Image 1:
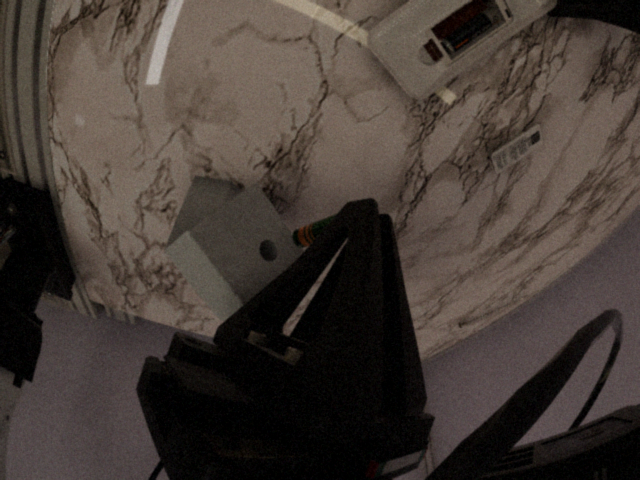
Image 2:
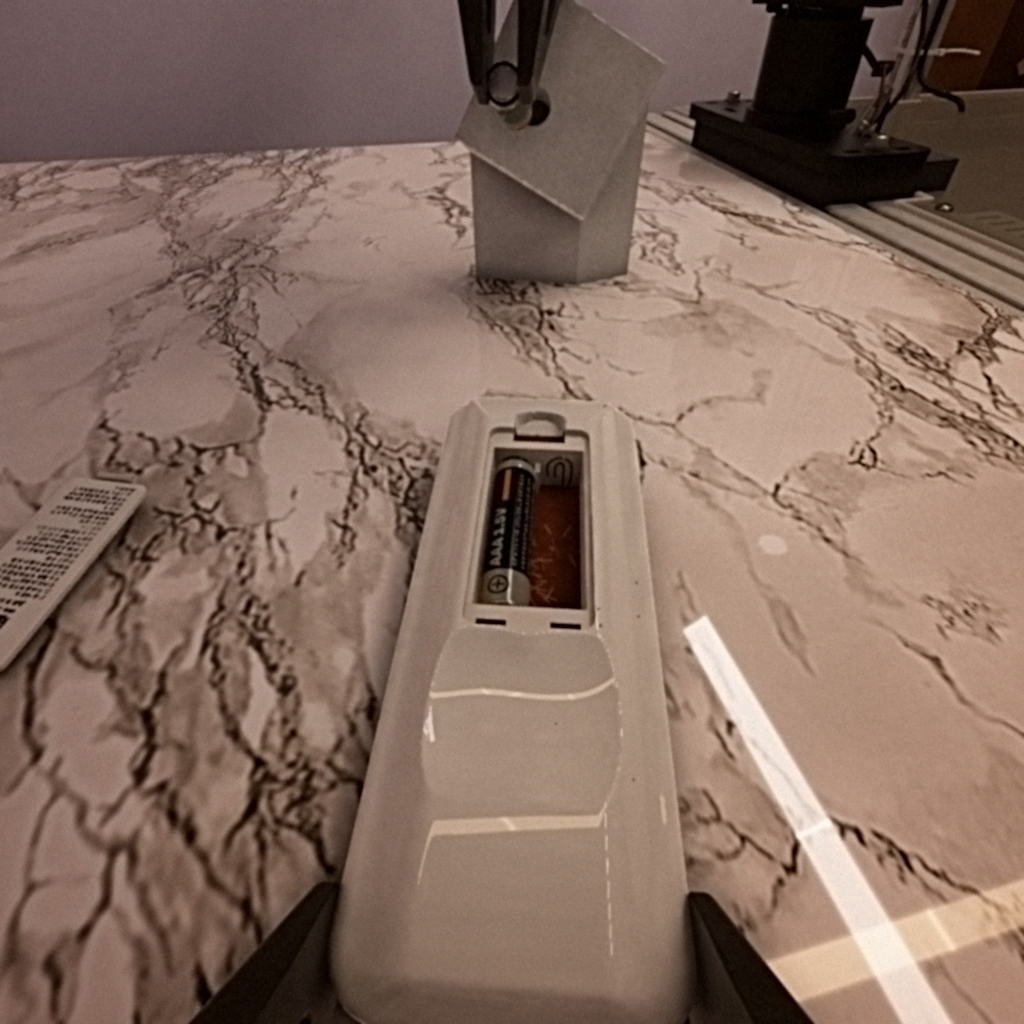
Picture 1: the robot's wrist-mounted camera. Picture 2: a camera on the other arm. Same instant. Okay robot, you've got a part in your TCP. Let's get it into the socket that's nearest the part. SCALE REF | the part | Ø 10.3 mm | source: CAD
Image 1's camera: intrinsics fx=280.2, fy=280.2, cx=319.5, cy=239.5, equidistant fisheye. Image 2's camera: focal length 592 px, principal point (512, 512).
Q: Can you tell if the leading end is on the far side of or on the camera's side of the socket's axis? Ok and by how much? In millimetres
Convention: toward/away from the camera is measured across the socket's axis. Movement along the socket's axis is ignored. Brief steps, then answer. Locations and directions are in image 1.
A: Leading end at (298, 238), socket at (268, 250)
Gap along the axis ≈ 18.0 mm
Pushed straight in, it lands at (277, 246)
Its miss has a component of 9.5 px away from the camera
Scale that way ≈ 1.41 px/mm
Offset = 9.5 / 1.41 = 6.7 mm
So: Far side, 6.7 mm
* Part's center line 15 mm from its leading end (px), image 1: (319, 231)
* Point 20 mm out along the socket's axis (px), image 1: (292, 241)
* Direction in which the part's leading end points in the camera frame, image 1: [-0.72, 0.23, 0.65]
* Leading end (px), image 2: (516, 112)
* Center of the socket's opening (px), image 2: (533, 105)
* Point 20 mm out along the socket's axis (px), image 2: (531, 94)
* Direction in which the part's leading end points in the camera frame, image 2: [0.09, -0.42, 0.90]
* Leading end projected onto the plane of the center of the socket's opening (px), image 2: (520, 121)
